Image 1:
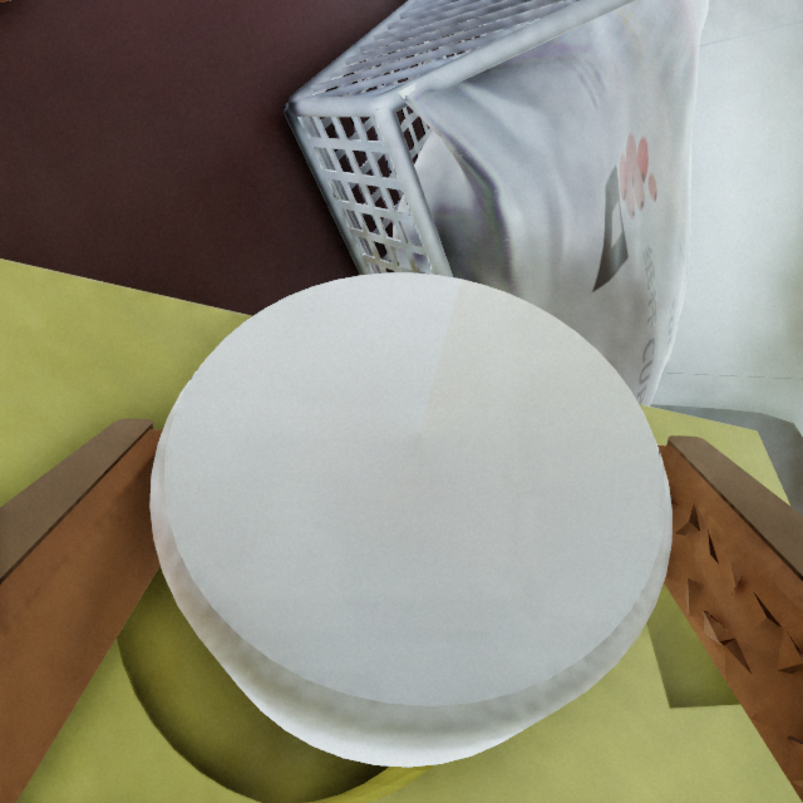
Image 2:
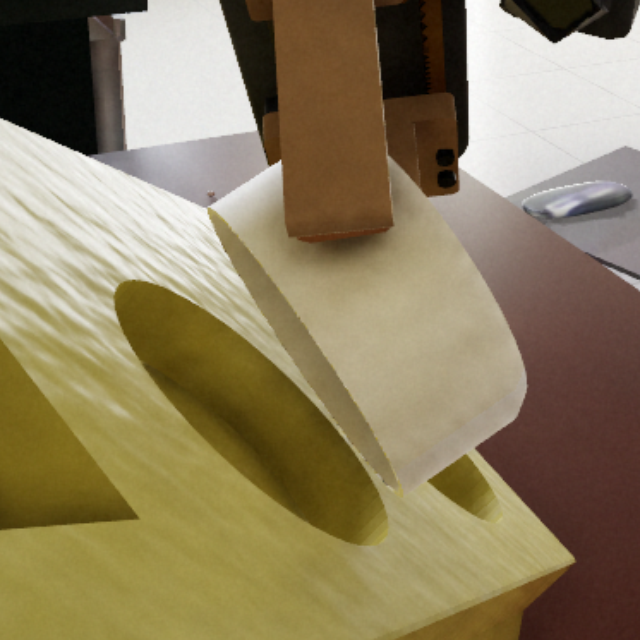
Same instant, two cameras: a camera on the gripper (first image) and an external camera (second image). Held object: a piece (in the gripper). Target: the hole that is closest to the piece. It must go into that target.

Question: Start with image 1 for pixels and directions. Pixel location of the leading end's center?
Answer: (402,532)
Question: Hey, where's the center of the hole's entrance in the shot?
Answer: (335,565)
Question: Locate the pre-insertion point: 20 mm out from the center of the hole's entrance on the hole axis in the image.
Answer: (391,518)
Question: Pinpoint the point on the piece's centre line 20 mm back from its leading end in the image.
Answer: (417,451)
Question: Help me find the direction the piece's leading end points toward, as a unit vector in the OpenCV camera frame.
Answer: [-0.07, 0.60, 0.79]
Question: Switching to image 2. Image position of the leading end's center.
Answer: (303,354)
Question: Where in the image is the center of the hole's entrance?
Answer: (256,407)
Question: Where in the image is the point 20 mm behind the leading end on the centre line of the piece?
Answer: (413,280)
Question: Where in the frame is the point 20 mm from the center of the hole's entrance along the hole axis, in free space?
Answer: (345,316)
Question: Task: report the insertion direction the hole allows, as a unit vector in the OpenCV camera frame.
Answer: [-0.68, 0.70, 0.19]
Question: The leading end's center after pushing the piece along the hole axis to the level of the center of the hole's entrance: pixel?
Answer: (247,411)
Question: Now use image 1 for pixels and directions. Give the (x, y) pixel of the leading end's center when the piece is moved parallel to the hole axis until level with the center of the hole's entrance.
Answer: (367,559)
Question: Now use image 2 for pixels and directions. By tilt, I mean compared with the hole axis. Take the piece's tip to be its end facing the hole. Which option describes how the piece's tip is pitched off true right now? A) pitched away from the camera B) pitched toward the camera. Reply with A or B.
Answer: B
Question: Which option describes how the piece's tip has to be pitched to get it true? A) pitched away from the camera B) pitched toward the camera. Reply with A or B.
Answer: A
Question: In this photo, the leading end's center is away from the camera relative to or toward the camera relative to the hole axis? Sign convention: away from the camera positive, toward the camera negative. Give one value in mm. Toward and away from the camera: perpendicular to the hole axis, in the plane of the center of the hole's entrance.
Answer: -5.1
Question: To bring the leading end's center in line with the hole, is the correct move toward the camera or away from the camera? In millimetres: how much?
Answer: away, 5.1 mm
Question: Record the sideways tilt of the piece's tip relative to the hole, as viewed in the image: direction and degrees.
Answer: Left, 12°
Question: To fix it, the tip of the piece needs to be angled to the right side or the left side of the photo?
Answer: It needs to be angled to the right side.
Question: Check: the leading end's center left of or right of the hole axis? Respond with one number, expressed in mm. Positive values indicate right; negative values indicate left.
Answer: -0.6
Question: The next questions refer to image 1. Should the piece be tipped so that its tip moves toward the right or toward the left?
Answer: Its tip should move toward the left.
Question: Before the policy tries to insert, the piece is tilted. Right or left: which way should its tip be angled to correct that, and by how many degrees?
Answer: Left, 21 degrees
